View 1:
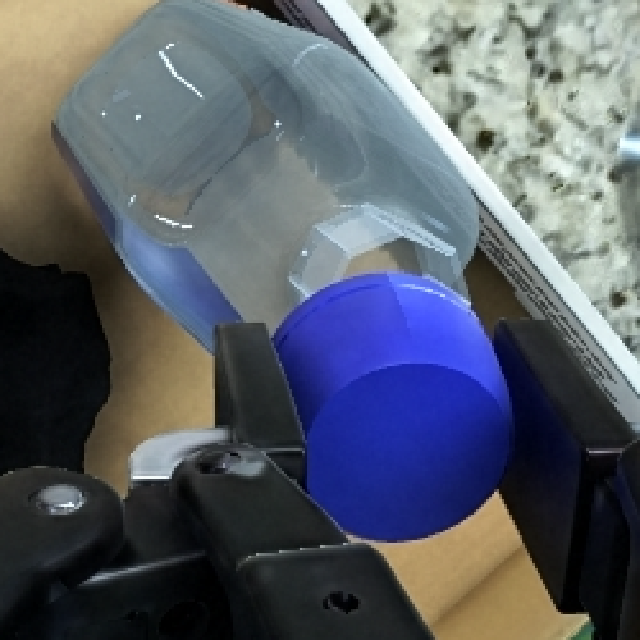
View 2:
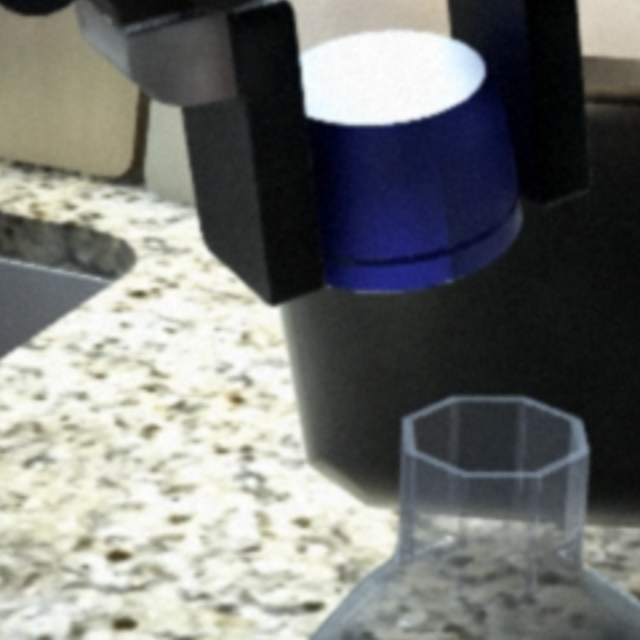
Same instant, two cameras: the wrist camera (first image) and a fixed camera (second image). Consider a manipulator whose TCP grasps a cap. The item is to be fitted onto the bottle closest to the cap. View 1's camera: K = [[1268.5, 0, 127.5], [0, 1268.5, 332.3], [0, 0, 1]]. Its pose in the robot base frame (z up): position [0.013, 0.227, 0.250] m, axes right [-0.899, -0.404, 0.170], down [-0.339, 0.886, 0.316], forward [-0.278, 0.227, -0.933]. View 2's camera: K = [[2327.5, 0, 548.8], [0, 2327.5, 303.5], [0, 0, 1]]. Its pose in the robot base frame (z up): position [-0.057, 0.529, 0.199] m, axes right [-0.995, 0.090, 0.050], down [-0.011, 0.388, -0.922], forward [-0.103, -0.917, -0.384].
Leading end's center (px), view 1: (373, 376)
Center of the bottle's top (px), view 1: (395, 305)
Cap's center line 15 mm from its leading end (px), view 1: (395, 429)
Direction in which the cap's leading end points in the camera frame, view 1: [-0.01, -0.41, 0.91]
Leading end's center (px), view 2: (396, 231)
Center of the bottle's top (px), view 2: (494, 435)
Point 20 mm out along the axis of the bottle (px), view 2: (500, 295)
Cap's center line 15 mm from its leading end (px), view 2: (386, 124)
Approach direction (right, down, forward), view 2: [-0.05, 0.92, 0.38]
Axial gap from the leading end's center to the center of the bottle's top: 31 mm
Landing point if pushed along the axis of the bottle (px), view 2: (390, 455)
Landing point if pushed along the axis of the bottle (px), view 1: (305, 309)

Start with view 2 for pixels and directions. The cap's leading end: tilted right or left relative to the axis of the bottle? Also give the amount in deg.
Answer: 6° right

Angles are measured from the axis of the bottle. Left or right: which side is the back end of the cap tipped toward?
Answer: Left

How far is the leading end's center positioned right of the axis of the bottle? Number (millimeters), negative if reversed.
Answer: -14

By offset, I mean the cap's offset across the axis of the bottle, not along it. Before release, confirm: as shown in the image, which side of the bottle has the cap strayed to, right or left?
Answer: Left

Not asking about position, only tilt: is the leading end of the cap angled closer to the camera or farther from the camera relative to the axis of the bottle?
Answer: Farther

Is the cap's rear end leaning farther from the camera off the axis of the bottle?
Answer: No

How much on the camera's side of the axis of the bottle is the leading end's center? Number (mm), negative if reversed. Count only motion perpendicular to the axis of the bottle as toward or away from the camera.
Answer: 7

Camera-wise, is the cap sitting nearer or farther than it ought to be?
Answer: nearer

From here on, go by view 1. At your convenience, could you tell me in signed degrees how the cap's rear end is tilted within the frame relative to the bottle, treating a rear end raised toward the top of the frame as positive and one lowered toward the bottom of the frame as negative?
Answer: -5°

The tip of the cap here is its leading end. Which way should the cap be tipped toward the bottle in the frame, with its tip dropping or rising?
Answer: dropping

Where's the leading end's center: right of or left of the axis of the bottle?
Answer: Left

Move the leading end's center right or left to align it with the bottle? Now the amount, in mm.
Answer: 15 mm right
